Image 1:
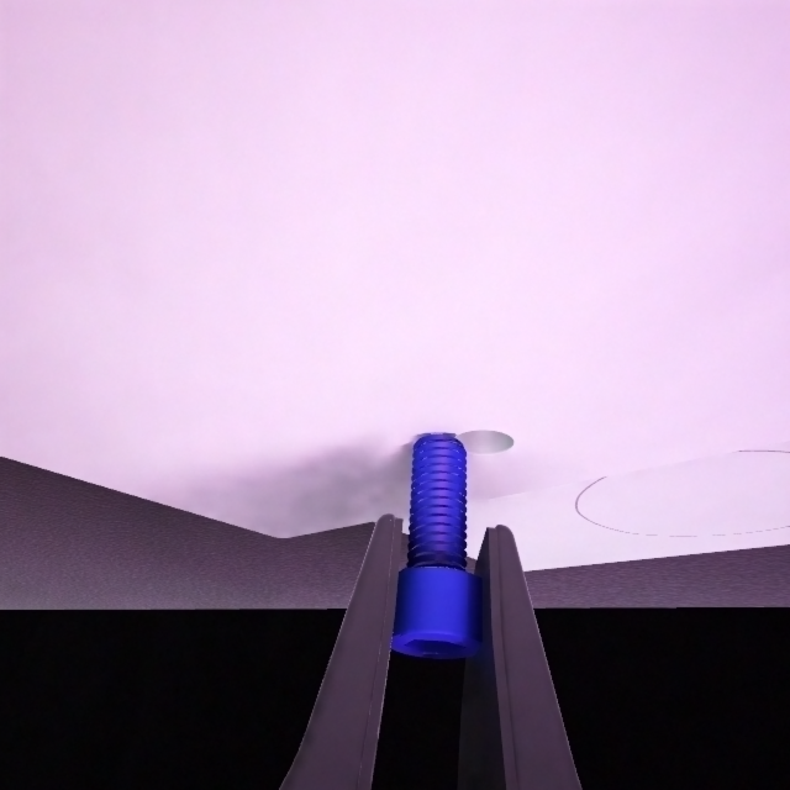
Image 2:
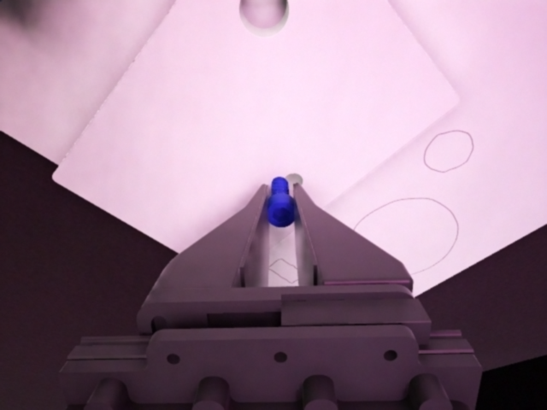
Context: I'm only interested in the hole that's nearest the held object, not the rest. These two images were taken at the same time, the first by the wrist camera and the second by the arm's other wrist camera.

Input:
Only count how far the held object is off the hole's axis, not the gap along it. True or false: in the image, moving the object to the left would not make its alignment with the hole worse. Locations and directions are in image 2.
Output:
False

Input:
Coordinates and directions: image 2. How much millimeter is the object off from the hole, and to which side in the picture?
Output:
6 mm to the left

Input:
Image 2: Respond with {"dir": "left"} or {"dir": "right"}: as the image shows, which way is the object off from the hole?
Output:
{"dir": "left"}

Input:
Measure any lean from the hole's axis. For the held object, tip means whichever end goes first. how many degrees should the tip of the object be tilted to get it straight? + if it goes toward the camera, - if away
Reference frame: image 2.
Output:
+8°

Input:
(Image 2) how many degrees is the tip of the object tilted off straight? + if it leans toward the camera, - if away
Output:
-8°
